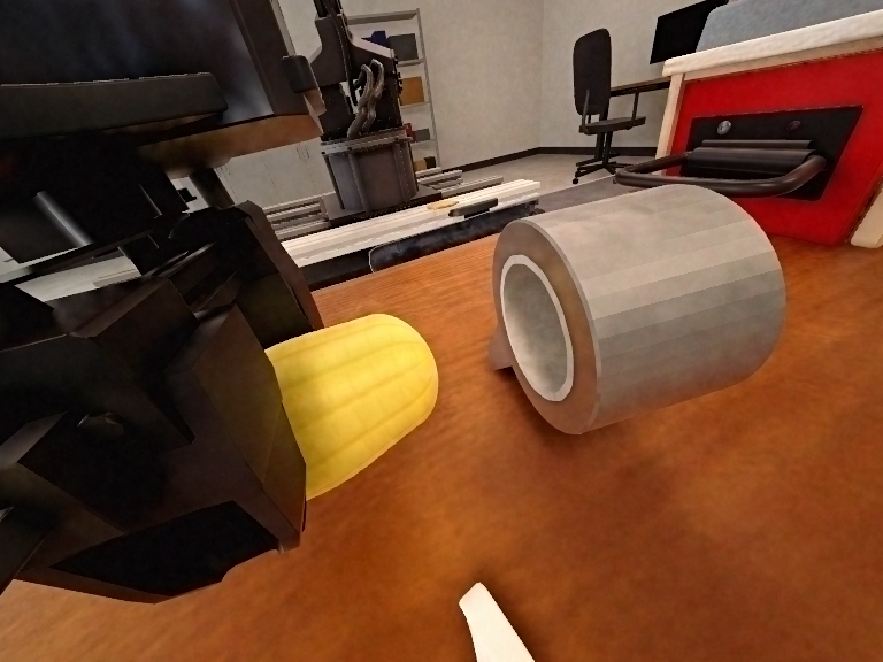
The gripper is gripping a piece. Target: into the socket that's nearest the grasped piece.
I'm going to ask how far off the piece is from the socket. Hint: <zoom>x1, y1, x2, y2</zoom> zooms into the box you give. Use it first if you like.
<zoom>240, 190, 640, 590</zoom>
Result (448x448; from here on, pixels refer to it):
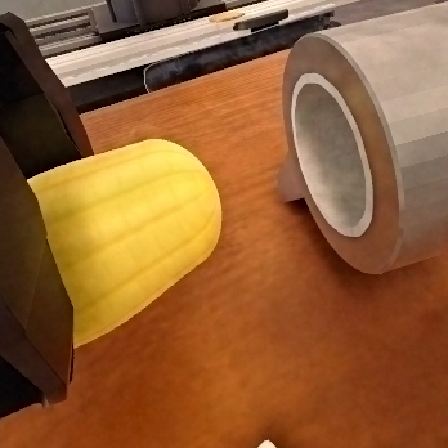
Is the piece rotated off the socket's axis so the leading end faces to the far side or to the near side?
far side
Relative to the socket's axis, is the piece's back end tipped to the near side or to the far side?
near side
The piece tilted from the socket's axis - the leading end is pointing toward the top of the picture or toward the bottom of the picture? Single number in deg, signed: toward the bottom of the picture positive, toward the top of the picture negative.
-10
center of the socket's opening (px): (323,155)
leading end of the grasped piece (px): (214,183)
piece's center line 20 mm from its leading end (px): (129,223)
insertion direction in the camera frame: [0.96, -0.25, 0.10]
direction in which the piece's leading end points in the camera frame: [0.90, -0.42, 0.14]
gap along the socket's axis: 26 mm
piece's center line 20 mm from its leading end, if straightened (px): (124,207)
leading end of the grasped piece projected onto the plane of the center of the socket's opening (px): (324,153)
